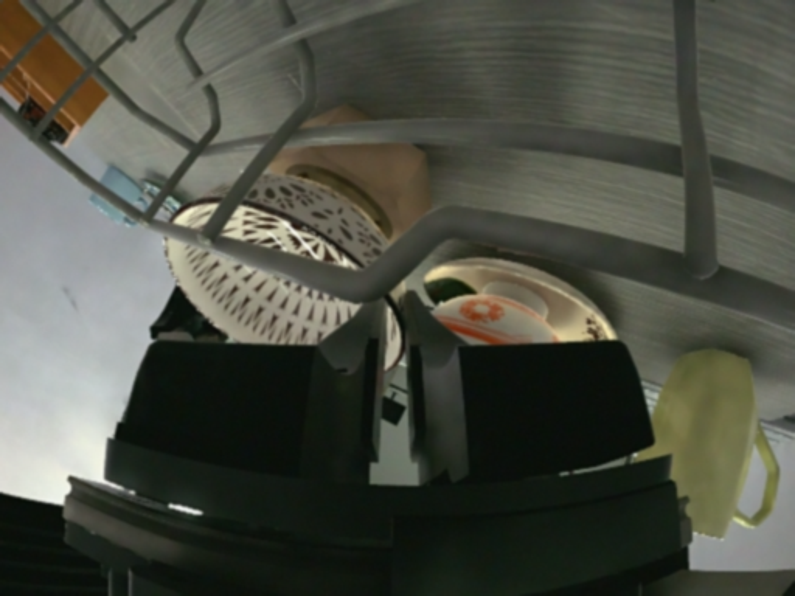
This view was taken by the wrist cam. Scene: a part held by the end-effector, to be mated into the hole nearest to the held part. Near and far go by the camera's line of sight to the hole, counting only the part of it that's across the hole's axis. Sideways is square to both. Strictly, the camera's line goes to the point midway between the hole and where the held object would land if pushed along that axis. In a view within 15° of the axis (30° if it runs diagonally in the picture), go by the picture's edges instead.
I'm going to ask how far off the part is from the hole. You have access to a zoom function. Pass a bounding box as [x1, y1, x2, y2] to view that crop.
[210, 130, 450, 370]
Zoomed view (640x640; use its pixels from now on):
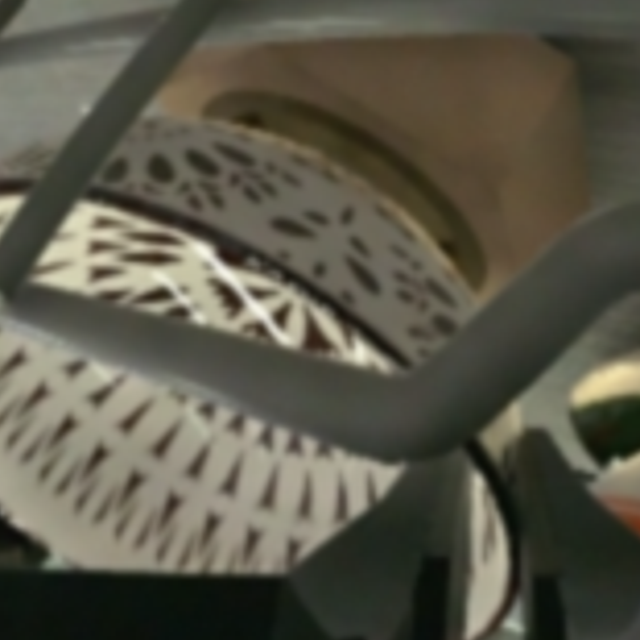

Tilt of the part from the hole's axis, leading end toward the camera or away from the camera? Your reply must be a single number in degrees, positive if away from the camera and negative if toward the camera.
23
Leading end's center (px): (310, 242)
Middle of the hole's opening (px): (337, 205)
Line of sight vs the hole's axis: 67 degrees
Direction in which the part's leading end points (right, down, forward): [0.26, -0.76, 0.60]
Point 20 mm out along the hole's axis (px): (285, 286)
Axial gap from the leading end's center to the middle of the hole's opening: 10.0 mm
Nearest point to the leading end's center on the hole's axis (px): (311, 244)
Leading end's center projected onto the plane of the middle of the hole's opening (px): (335, 203)
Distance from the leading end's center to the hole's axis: 0.7 mm
